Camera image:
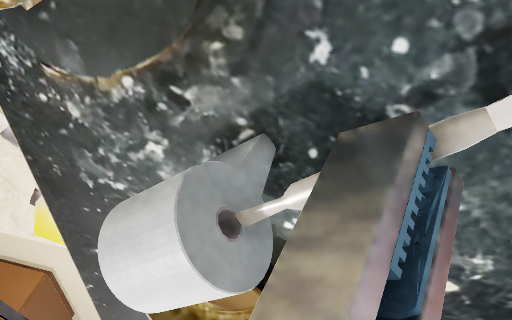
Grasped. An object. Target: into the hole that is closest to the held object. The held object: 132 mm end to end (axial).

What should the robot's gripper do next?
Tilt the object's tail end 5.7 degrees closer to the camera, pivoting on its leading end. Shift the object 2 mm closer to the camera. Then guide it straight in.
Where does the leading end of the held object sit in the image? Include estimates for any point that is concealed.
(239, 220)
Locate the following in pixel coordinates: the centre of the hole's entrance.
(229, 224)
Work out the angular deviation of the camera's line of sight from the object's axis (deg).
54.6 degrees
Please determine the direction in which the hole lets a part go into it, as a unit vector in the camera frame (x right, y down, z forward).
[-0.73, 0.33, 0.60]
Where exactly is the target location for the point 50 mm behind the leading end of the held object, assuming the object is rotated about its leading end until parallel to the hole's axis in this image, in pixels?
(374, 172)
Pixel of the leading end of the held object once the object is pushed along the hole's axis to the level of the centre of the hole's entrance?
(232, 223)
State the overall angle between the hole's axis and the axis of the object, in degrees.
6.0 degrees
